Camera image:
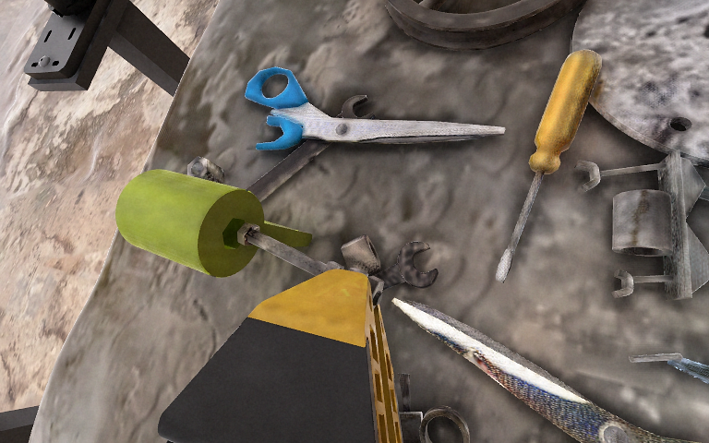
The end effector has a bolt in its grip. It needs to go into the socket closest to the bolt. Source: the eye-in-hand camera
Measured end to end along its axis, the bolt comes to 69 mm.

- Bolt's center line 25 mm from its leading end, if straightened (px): x=291, y=246
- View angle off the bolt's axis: 52°
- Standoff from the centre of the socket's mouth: 3 mm
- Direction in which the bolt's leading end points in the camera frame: [-0.86, -0.35, 0.38]
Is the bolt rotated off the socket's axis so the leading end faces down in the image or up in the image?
Up
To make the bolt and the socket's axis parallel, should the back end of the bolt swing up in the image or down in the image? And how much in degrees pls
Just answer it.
Up, 8°
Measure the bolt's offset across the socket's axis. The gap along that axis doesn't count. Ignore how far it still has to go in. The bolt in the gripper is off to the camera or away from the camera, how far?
Away from the camera, 3 mm.
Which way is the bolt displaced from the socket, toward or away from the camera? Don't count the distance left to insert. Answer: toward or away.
away
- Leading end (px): x=245, y=232
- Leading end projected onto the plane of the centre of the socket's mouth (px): x=241, y=231
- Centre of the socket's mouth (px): x=234, y=233
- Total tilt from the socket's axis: 8°
